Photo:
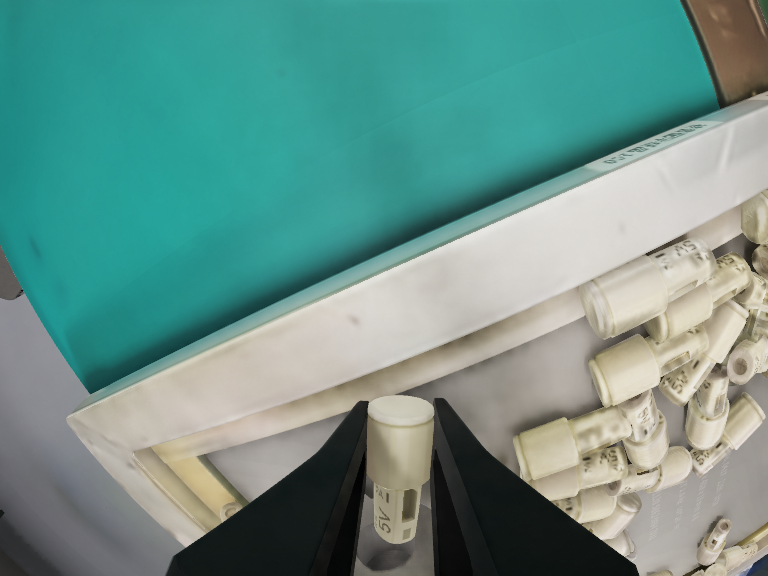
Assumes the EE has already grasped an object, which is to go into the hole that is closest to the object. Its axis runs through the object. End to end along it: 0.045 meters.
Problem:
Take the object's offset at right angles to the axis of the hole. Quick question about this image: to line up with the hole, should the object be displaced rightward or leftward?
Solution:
It should be displaced leftward.
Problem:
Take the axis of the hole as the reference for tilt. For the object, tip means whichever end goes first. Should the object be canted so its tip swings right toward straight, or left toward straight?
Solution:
Right
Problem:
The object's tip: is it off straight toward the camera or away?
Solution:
Toward, by 15°.
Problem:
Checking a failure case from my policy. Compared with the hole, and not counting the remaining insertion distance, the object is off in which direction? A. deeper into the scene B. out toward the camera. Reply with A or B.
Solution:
B
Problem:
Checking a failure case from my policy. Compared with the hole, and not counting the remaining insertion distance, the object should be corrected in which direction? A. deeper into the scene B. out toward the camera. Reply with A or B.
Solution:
A
